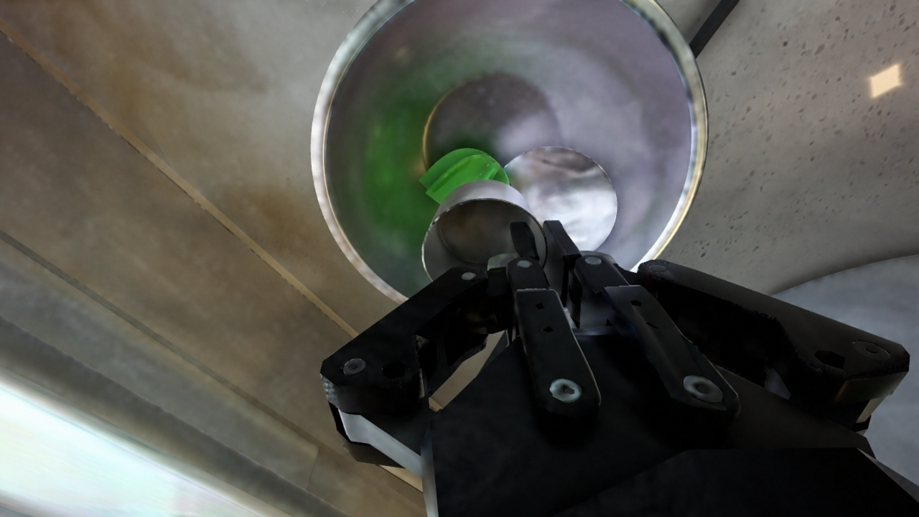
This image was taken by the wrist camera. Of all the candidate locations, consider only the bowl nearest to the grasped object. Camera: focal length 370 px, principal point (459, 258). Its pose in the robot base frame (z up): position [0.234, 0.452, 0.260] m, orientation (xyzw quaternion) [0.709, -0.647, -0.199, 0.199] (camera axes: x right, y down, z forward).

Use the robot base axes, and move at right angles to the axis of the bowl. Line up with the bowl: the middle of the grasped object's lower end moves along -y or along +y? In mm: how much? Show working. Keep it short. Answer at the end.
Move right ≈ 12.7 mm, along [0.25, -0.97, 0.00]
Move to the far side ≈ -7.2 mm, along [-0.97, -0.25, 0.00]
y: 12.7 × -0.97 + -7.2 × -0.25 = -10.5 mm
Answer: -y, 10.5 mm
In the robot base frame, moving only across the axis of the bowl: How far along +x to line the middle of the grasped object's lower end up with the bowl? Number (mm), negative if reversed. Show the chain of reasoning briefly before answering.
Move right ≈ 12.7 mm, along [0.25, -0.97, 0.00]
Move to the far side ≈ -7.2 mm, along [-0.97, -0.25, 0.00]
x: 12.7 × 0.25 + -7.2 × -0.97 = 10.2 mm
Answer: 10.2
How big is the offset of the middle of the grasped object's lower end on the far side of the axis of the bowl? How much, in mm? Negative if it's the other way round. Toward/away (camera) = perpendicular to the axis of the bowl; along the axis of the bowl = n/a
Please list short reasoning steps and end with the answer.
Leading end at (483, 224), bowl at (504, 191)
Gap along the axis ≈ 19.0 mm
Pushed straight in, it lands at (482, 207)
Its miss has a component of 12.6 px to the far side
Scale that way ≈ 1.76 px/mm
Offset = 12.6 / 1.76 = 7.2 mm
Answer: 7.2
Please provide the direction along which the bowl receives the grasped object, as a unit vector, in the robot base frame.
[0.00, 0.00, -1.00]
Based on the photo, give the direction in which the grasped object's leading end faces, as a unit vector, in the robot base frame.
[-0.02, 0.02, -1.00]
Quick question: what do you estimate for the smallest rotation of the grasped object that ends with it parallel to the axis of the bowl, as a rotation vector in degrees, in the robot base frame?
[-1, -1, 0]
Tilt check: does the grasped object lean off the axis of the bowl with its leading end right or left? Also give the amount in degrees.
left, 1°
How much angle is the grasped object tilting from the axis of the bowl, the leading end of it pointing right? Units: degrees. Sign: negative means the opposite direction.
-1
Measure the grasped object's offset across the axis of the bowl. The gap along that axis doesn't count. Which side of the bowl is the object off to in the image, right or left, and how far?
Left, 12.7 mm
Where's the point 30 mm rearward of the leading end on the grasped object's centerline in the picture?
(486, 255)
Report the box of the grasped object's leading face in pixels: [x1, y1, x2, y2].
[435, 178, 531, 263]
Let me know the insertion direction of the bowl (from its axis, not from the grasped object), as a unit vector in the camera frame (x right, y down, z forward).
[0.02, -0.54, 0.84]
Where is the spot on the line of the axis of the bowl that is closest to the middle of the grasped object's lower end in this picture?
(507, 207)
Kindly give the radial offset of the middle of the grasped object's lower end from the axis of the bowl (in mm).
14.6 mm
